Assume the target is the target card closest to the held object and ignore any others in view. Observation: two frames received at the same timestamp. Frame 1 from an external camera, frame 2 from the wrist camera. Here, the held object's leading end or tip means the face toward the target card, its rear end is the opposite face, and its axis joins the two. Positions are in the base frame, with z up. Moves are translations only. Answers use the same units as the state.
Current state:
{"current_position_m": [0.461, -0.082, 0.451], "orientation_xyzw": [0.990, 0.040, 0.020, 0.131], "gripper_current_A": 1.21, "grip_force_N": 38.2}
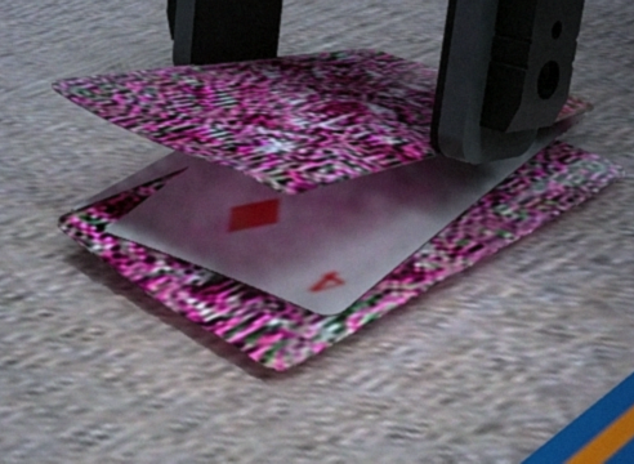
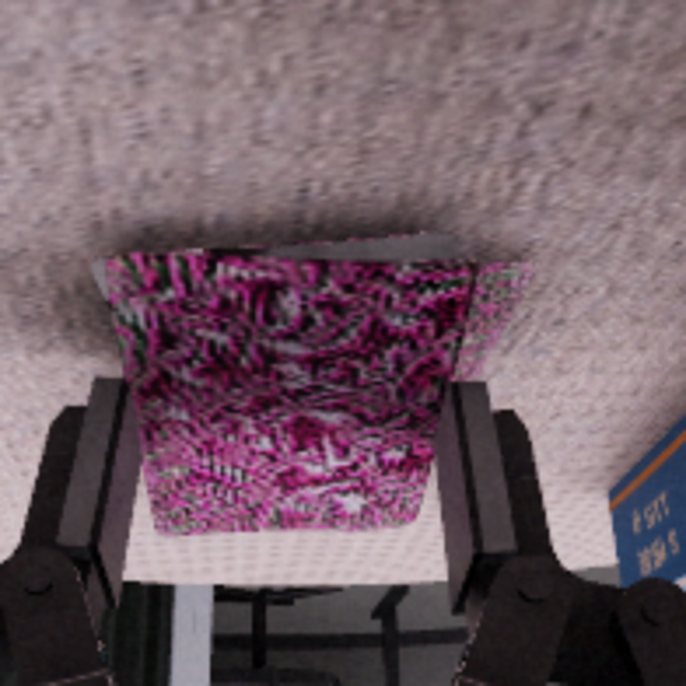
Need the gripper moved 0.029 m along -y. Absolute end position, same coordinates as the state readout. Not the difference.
[0.461, -0.111, 0.451]
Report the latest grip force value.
38.2 N
